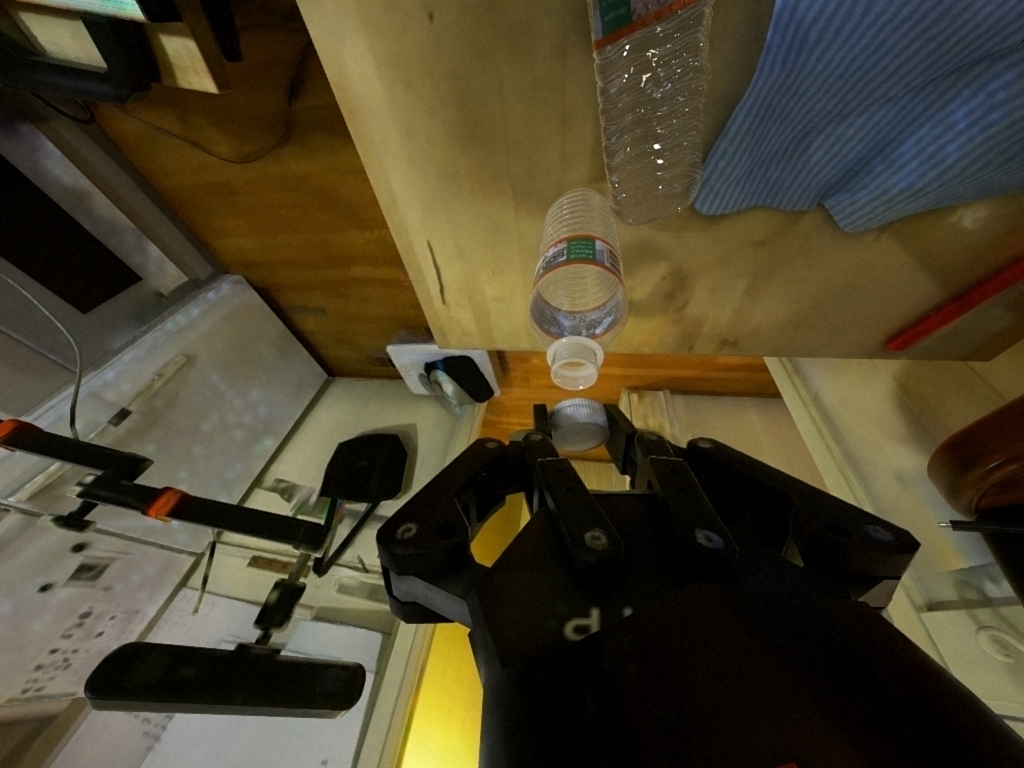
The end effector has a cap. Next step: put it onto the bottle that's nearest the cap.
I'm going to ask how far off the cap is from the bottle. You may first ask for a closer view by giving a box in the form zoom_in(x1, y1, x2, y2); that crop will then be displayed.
zoom_in(520, 330, 650, 460)
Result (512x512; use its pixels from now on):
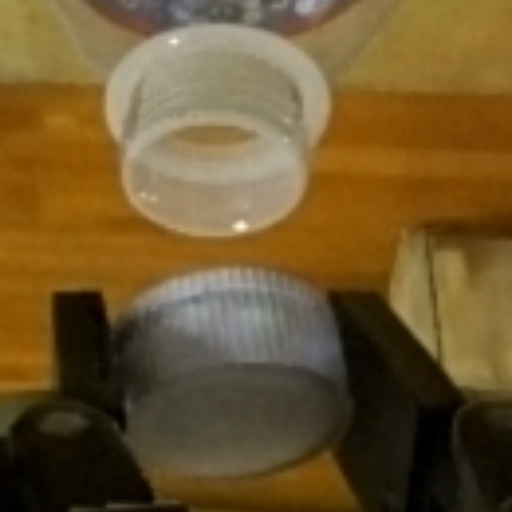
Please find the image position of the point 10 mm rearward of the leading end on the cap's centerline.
[230, 397]
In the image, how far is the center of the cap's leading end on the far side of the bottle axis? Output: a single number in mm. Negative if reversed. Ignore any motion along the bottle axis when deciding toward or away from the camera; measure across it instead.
11.2
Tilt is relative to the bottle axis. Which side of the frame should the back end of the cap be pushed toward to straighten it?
Left
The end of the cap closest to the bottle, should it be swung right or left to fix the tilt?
It should be swung right.
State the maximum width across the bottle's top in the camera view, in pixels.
185 px
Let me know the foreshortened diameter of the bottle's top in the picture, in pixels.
119 px
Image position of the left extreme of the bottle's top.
[121, 178]
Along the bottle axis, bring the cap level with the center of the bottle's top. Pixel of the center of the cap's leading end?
[222, 232]
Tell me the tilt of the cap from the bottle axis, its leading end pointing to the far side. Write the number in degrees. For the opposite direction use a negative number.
1
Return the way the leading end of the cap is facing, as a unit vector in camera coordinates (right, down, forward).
[0.00, -0.75, 0.66]
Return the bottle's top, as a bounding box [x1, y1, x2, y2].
[121, 117, 306, 236]
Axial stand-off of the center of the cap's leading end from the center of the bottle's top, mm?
18.1 mm
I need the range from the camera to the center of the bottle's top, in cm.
17.0 cm
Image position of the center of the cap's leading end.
[219, 334]
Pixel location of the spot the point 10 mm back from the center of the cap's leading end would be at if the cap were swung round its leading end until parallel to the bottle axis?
[217, 398]
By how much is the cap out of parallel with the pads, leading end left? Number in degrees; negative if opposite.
1
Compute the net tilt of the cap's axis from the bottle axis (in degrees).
9°
